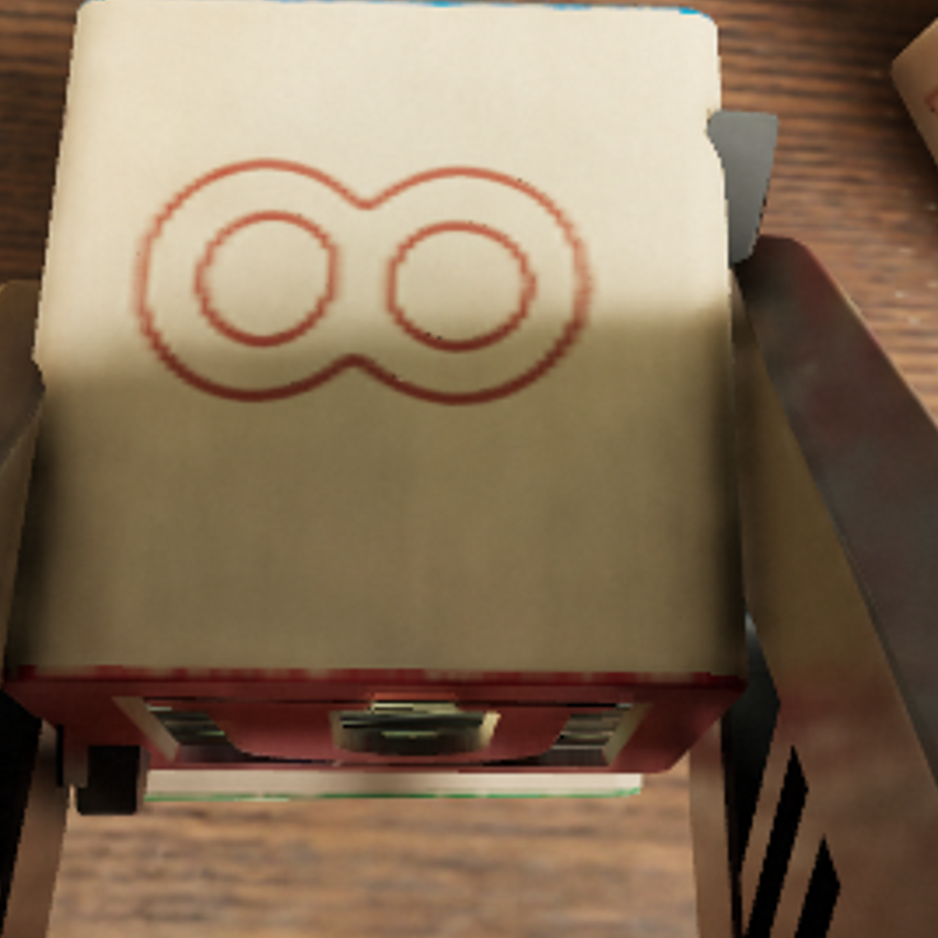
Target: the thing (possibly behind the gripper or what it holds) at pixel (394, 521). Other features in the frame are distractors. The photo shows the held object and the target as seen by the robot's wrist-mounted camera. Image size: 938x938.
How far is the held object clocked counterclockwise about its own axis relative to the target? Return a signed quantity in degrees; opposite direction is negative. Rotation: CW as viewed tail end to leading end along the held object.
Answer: -1.0
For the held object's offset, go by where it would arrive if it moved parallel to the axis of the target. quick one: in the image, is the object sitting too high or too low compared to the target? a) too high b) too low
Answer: a
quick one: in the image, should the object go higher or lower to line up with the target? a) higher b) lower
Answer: b
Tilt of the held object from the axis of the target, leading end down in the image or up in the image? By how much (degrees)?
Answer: 10.5° down
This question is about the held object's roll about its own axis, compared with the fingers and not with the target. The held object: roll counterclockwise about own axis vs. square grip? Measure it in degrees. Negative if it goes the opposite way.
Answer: -1.5
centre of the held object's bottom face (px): [395, 484]
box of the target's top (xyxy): [121, 257, 645, 805]
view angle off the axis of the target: 3.9°
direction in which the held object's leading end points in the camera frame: [-0.05, 0.47, 0.88]
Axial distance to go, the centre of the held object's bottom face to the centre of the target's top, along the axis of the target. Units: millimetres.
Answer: Can't tell exactly when looking along the axis: probably 1 to 14 mm. A side view would help.
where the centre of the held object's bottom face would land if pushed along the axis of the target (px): [389, 491]
